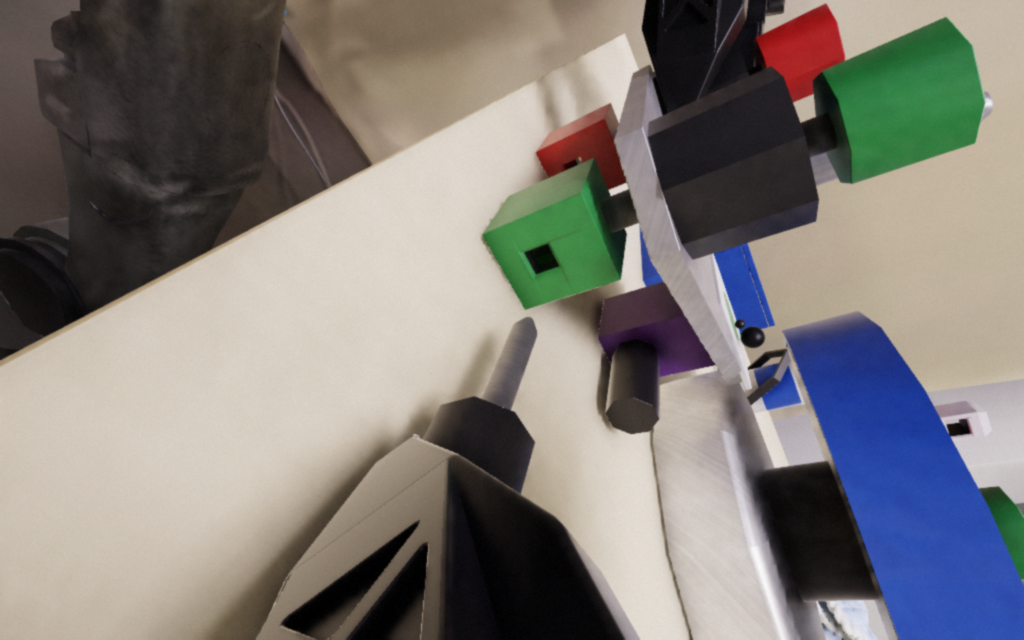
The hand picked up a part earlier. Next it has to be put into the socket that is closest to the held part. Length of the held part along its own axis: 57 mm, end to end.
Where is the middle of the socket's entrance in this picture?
[540, 260]
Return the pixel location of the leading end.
[528, 320]
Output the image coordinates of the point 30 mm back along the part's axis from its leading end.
[482, 438]
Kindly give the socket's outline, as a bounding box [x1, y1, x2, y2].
[522, 244, 559, 276]
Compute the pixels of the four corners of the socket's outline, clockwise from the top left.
[522, 254], [546, 244], [559, 267], [535, 276]
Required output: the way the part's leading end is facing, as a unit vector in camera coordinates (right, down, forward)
[0.25, -0.55, 0.80]
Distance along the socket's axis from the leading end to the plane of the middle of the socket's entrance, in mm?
22.4 mm
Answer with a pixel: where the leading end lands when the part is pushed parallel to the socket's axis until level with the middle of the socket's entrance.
[550, 265]
